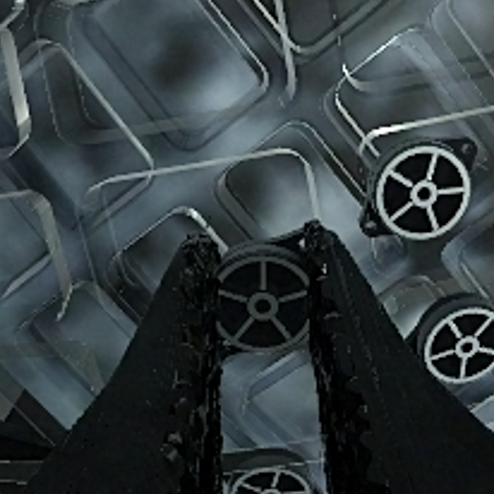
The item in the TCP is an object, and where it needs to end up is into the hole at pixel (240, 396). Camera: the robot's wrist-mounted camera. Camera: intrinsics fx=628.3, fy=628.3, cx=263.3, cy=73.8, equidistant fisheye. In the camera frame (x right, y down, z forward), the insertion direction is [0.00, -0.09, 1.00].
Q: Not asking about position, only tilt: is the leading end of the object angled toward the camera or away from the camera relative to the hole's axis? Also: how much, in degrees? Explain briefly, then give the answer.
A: If it were straight, the object would be seen about 25° from end-on
It's seen about 21° from end-on
Its tail end leans 25 - 21 = 4° toward the camera, so its leading end points away from the camera
=> 4° away
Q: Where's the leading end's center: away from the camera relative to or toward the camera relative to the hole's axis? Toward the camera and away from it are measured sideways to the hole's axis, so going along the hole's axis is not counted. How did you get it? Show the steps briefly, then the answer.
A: Leading end at x=262, y=291, hole at x=240, y=396
Gap along the axis ≈ 4.4 mm
Pushed straight in, it lands at x=263, y=281
Its miss has a component of 115.8 px toward the camera
Scale that way ≈ 4.6 px/mm
Offset = 115.8 / 4.6 = 25.2 mm
=> Toward
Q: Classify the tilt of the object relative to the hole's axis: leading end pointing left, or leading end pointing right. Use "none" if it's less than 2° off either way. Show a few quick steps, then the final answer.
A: Leading end at x=262, y=291
10 mm back along its center line: x=262, y=314
If it were straight, that would be at x=262, y=317
The difference has a component of 0.3 px left
At about 6.43 px/mm, that's 0.3 / 6.43 = 0.0 mm
Its tail end leans asin(0.0 / 10) = 0° that way
=> none
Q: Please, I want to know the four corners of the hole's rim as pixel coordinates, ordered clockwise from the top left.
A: x=118, y=352, x=340, y=320, x=358, y=430, x=153, y=457
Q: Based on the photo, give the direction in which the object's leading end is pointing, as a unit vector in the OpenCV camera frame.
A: [0.00, -0.02, 1.00]
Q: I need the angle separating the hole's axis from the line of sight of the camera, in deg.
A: 34
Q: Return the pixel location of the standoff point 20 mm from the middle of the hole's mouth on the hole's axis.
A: x=237, y=461
